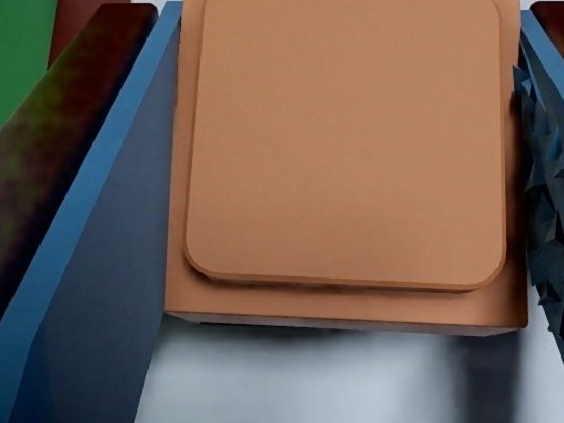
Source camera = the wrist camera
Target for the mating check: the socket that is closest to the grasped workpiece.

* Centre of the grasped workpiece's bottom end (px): [342, 179]
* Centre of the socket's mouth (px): [343, 176]
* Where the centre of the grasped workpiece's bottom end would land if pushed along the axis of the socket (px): [340, 195]
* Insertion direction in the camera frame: [0.03, 0.36, 0.93]
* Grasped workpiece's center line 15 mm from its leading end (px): [344, 148]
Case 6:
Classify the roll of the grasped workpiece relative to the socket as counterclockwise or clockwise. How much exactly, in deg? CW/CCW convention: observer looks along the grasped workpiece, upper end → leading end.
1° clockwise
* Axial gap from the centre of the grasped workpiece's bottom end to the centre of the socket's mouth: 6.6 mm
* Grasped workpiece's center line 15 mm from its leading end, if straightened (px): [346, 136]
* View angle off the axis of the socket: 16°
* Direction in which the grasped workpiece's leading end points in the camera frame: [0.04, 0.29, 0.96]
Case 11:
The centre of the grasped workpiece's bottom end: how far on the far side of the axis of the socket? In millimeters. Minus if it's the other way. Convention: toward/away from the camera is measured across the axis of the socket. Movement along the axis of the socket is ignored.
-2.3
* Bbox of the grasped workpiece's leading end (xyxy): [186, 39, 489, 336]
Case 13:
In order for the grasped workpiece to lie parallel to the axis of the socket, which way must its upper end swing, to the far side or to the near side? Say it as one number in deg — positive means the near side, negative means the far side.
-5
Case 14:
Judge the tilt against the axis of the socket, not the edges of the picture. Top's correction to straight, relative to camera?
5° away from the camera.
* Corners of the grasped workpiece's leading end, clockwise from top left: [209, 39], [486, 48], [489, 336], [186, 321]
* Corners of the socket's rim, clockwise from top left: [206, 38], [487, 45], [500, 335], [183, 323]
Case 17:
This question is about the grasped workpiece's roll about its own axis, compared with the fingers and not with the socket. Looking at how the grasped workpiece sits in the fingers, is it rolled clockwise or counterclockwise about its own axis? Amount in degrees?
2° clockwise
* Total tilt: 5°
